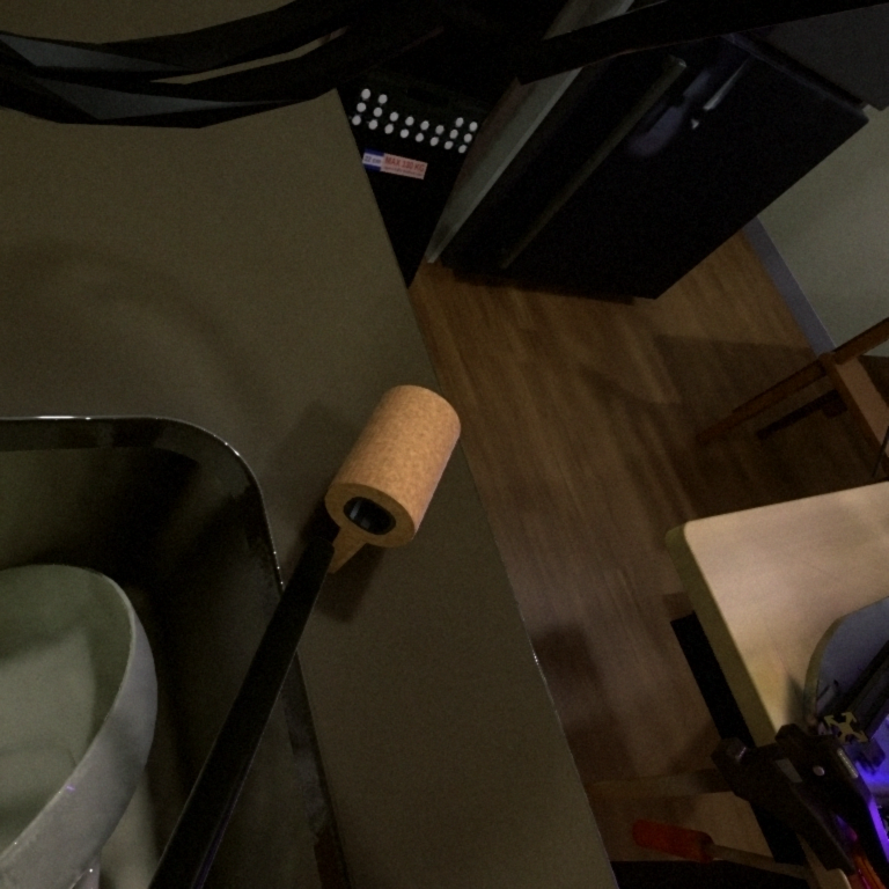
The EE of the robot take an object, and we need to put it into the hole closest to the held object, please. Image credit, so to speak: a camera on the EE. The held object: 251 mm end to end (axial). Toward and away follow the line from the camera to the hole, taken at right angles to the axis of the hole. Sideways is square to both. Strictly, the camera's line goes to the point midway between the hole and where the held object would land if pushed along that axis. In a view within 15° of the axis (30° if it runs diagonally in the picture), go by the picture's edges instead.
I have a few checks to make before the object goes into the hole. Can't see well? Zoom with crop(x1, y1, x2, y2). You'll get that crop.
crop(180, 410, 450, 680)
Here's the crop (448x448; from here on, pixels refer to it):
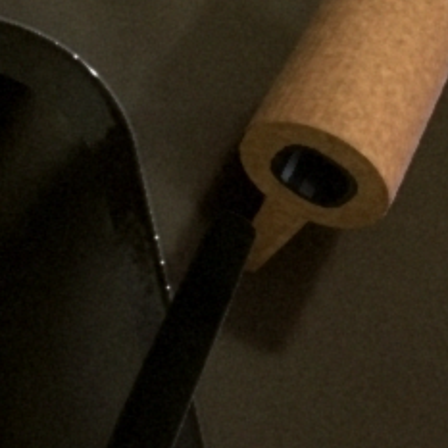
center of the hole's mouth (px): [313, 177]
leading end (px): [233, 228]
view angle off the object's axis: 40°
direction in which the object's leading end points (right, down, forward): [0.10, -0.48, 0.87]
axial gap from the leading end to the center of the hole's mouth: 18.2 mm
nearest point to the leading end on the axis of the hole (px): [270, 260]
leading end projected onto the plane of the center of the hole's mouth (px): [279, 144]
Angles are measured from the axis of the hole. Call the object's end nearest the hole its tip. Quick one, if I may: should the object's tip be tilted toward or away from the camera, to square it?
Toward
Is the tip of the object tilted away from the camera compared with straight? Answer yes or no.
yes
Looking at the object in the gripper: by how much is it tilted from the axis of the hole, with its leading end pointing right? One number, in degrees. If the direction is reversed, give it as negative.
-4
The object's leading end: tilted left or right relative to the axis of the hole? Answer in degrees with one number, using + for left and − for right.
4
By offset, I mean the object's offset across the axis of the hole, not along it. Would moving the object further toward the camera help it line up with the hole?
No
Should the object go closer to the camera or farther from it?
Farther
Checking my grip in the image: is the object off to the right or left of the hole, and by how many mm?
Left, 7.9 mm
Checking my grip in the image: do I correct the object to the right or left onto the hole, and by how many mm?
Right, 7.9 mm
